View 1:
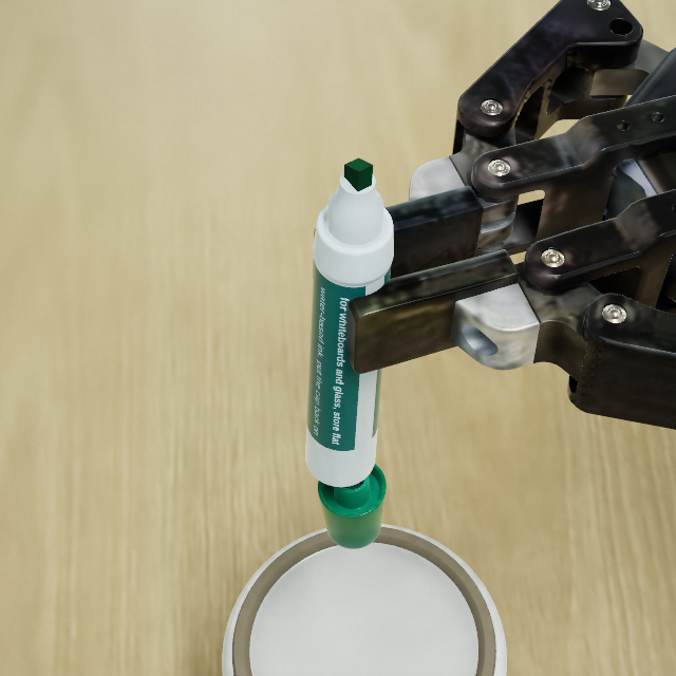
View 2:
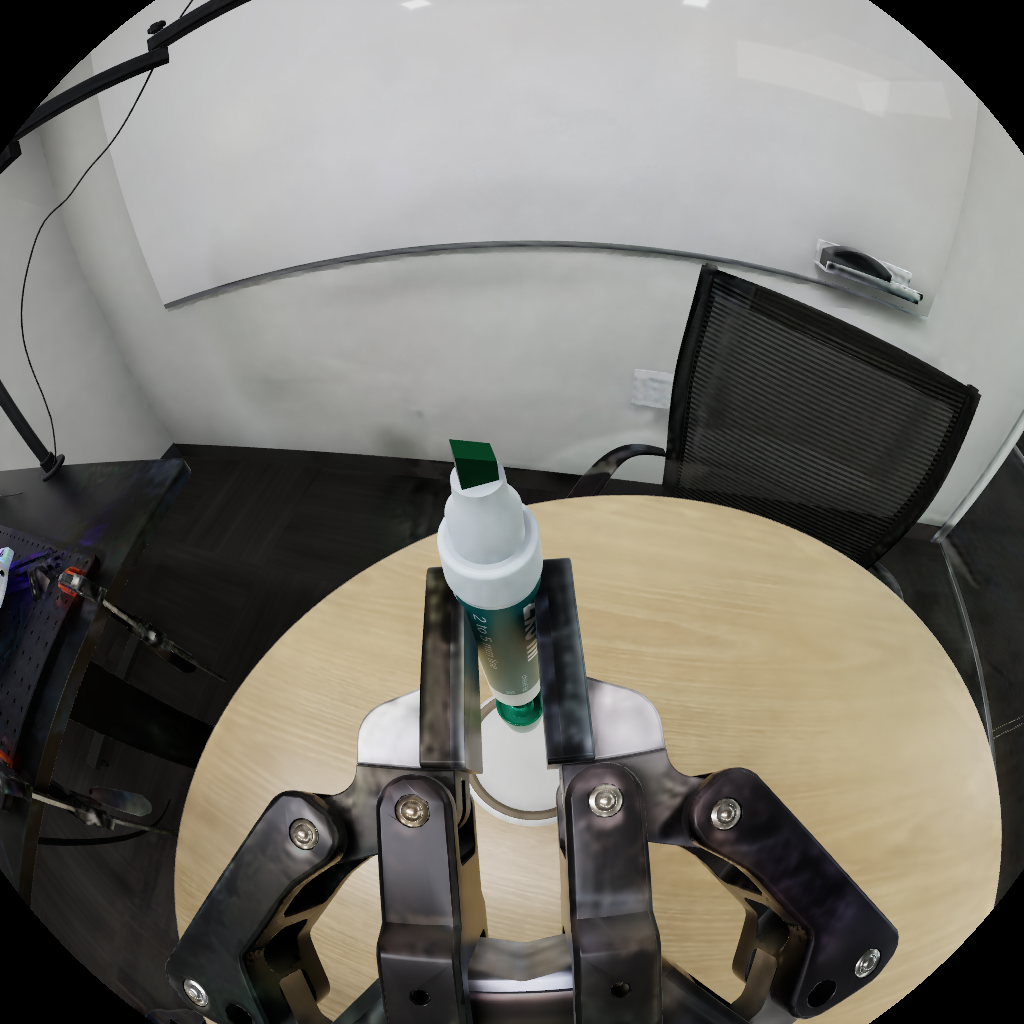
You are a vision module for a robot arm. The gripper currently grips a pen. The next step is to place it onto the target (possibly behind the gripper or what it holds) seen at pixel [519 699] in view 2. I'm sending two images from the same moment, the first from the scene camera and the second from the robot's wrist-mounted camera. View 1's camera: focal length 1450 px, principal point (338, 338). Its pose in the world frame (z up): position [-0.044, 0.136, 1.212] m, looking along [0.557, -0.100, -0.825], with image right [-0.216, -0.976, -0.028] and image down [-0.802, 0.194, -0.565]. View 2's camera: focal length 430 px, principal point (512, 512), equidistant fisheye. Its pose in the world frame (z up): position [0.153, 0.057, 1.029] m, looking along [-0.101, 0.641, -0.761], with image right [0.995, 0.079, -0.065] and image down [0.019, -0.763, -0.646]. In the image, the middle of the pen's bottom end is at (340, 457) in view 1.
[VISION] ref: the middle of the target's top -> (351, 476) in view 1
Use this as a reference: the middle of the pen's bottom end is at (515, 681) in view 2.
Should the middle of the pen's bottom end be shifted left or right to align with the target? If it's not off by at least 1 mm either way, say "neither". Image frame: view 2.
neither
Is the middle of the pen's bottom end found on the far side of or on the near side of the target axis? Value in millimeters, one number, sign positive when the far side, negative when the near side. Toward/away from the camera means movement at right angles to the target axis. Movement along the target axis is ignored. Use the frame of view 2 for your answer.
3.2
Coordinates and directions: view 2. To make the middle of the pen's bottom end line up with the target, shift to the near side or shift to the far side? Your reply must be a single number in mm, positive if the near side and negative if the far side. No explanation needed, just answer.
3.2
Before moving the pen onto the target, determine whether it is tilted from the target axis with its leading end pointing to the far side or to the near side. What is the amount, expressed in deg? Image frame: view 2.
3.9 degrees to the far side
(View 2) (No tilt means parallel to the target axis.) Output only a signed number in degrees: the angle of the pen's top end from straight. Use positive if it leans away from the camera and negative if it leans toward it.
-3.9
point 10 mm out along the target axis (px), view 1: (350, 458)
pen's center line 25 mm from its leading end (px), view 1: (343, 404)
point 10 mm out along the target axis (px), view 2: (518, 691)
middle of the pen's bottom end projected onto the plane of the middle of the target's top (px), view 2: (517, 691)
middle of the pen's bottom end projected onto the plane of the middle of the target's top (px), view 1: (341, 482)
